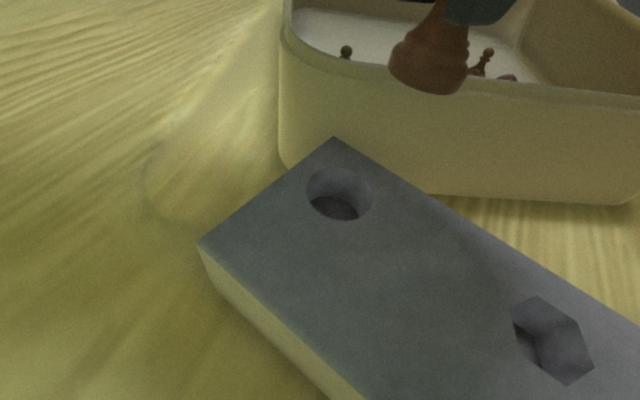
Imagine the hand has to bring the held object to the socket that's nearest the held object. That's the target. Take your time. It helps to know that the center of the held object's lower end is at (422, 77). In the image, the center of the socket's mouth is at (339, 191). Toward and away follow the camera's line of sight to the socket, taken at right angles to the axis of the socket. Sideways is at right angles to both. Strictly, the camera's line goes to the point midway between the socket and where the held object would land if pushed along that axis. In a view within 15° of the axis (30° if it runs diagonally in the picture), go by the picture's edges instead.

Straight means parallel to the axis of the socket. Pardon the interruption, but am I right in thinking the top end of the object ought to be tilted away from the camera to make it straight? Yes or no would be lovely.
No
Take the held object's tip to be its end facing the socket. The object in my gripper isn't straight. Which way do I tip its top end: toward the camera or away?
Toward the camera.
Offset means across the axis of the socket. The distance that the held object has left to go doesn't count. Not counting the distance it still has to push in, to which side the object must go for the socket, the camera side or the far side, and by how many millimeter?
To the camera side, 7.6 mm.
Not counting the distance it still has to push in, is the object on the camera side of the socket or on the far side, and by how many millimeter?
On the far side, 7.6 mm.
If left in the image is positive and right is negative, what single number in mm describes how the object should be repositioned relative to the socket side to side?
+8.7 mm
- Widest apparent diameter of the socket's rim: 68 px
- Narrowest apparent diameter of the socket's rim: 52 px
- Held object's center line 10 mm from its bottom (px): (446, 24)
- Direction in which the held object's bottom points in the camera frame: [-0.19, 0.68, 0.70]
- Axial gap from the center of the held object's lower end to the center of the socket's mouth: 34.6 mm
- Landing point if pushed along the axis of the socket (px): (374, 184)
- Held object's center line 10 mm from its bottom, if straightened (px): (445, 26)
